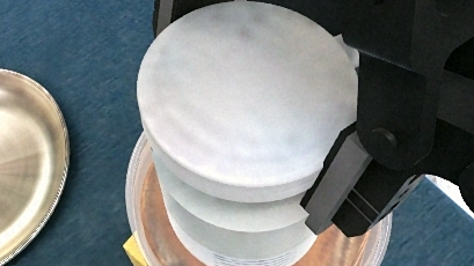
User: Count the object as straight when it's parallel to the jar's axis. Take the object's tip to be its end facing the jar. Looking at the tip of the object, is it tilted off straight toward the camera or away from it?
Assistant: Toward

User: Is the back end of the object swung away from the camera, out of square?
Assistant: Yes

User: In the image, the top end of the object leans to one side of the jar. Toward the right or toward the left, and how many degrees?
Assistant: Toward the right, 2°

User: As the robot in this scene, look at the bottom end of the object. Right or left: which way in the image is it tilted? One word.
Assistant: left

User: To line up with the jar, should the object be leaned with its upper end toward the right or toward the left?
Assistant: Its upper end should be leaned toward the left.

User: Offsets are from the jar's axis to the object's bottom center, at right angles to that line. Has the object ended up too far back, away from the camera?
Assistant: Yes

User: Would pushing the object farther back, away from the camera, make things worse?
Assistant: Yes
